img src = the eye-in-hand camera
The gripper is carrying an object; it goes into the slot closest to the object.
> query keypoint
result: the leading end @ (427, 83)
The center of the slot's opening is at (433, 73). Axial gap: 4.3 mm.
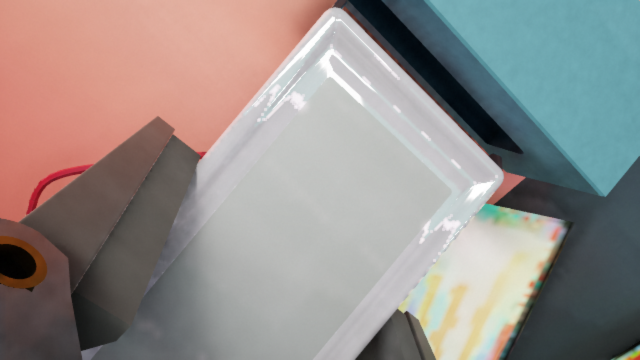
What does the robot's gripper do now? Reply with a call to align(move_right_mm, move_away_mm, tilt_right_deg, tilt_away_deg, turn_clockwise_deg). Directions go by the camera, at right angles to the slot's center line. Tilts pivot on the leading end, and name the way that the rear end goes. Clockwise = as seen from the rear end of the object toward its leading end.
align(-0.3, 4.5, 0, -2, -1)

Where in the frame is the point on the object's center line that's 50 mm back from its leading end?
(290, 246)

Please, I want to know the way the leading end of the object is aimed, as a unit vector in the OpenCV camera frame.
[0.64, -0.77, 0.01]

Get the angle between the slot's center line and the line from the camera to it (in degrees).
71 deg

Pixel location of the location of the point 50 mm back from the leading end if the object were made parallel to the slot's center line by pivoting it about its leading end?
(289, 246)

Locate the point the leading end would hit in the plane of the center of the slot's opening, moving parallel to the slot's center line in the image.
(438, 69)
